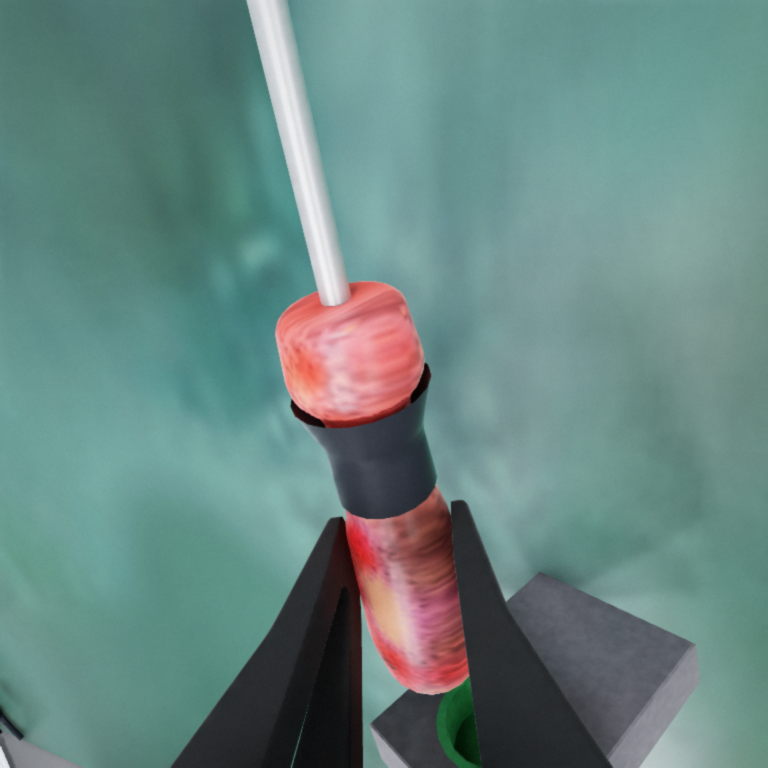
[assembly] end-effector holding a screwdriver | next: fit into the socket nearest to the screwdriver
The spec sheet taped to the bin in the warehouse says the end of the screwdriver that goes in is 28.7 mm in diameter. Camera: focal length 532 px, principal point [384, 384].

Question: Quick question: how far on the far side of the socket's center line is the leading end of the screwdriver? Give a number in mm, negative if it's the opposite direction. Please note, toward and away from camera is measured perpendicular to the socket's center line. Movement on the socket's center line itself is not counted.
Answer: -3.1
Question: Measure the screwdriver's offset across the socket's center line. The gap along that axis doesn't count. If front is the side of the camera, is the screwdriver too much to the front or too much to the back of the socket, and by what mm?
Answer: Too much to the front, 3.1 mm.
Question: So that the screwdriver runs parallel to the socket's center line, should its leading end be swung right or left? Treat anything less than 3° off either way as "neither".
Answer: neither
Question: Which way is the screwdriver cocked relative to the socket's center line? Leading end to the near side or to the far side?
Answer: Far side
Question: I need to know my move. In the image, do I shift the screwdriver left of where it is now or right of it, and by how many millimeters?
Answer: Right of it, 12.2 mm
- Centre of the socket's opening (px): [496, 716]
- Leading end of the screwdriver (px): [433, 650]
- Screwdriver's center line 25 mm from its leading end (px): [417, 592]
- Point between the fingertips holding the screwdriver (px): [401, 521]
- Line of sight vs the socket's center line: 40°
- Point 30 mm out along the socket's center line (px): [475, 639]
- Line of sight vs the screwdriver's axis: 34°
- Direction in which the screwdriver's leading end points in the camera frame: [0.21, 0.85, 0.49]
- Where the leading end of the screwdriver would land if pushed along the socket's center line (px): [459, 737]
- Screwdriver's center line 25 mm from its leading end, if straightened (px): [411, 577]
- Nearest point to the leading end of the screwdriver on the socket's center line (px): [473, 630]
